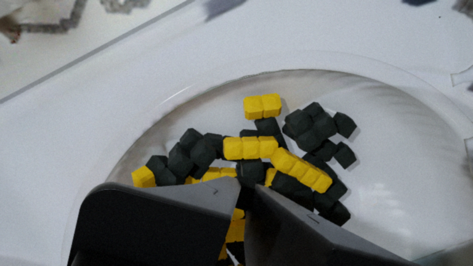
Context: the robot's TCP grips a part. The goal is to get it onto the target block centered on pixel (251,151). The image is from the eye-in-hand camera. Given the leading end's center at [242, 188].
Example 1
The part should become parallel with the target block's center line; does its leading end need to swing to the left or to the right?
Left
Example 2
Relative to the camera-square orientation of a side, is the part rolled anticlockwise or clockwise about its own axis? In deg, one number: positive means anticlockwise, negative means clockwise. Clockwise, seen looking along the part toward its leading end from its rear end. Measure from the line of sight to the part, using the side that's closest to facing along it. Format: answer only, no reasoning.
-17
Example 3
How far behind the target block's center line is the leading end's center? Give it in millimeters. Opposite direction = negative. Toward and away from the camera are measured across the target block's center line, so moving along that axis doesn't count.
-3
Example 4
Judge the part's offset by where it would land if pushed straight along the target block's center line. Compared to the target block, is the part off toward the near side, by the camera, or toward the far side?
Toward the near side, 3 mm.
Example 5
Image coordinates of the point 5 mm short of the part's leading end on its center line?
[242, 195]
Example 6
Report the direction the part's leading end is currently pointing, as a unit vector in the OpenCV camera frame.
[0.02, -0.37, 0.93]
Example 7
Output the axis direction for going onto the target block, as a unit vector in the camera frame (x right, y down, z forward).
[-0.12, -0.33, 0.94]
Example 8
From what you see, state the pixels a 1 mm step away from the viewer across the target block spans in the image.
2.4
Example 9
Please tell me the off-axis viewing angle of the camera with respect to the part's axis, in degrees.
28°
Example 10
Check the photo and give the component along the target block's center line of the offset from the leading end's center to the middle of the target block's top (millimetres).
35 mm
